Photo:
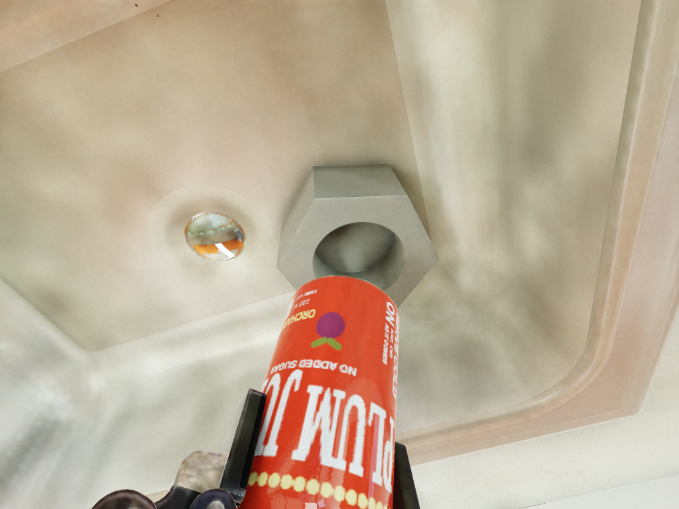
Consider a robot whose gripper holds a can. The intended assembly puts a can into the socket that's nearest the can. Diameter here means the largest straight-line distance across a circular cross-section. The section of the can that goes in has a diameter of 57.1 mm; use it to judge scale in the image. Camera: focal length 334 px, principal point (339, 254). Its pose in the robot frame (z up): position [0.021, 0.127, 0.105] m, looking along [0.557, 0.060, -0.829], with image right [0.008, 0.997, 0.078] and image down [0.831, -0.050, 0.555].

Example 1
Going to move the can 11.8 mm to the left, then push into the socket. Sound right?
No. That move goes the wrong way. Swing the can's rear end 15 degrees to the right and 8 degrees toward the viewer, pivoting on its leading end. Shift the can 11.8 mm to the right. Then guide it straight in.

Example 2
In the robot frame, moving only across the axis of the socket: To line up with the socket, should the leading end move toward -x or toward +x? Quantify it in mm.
-x, 1.9 mm

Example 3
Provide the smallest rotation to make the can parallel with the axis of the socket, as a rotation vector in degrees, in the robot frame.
[-14, -10, 0]

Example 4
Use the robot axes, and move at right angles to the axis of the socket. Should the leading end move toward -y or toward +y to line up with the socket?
+y

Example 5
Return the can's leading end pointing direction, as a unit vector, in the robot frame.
[-0.16, 0.23, -0.96]

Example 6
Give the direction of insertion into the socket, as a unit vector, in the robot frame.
[0.00, 0.00, -1.00]

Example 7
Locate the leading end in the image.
(345, 305)

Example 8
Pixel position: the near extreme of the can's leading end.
(337, 273)

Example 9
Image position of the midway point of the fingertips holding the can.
(320, 424)

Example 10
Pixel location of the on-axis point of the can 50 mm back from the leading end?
(328, 397)

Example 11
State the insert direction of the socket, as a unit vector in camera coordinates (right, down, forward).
[-0.08, -0.55, 0.83]

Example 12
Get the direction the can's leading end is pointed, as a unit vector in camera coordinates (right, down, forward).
[0.16, -0.68, 0.72]

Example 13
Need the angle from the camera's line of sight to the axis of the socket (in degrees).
36 degrees

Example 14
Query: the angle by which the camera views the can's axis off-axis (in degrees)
52 degrees

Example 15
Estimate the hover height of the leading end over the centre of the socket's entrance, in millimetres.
35.1 mm

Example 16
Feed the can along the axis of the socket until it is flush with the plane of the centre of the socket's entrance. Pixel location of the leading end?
(340, 266)
